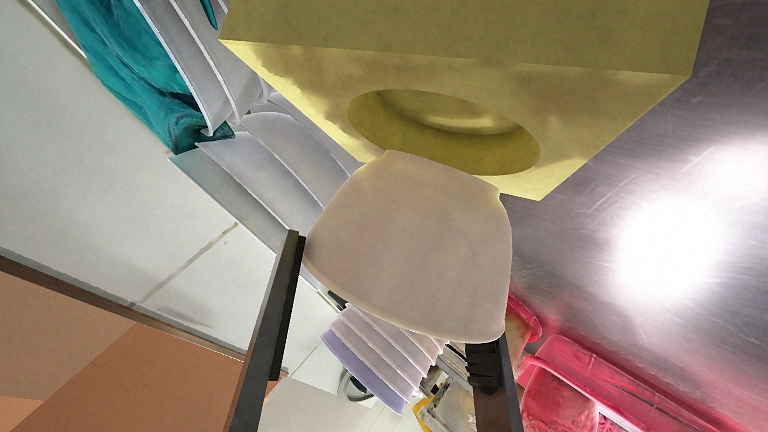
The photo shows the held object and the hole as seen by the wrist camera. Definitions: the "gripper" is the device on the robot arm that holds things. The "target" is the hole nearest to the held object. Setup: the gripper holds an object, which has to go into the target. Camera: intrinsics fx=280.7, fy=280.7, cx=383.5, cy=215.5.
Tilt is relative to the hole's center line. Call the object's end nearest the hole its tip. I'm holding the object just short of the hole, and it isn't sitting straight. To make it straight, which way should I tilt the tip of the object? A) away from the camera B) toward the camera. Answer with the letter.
A
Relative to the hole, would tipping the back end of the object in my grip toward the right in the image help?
Yes
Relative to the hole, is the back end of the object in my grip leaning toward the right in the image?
No
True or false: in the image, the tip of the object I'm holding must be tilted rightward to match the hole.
False
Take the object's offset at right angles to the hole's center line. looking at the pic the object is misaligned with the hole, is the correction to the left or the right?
to the left
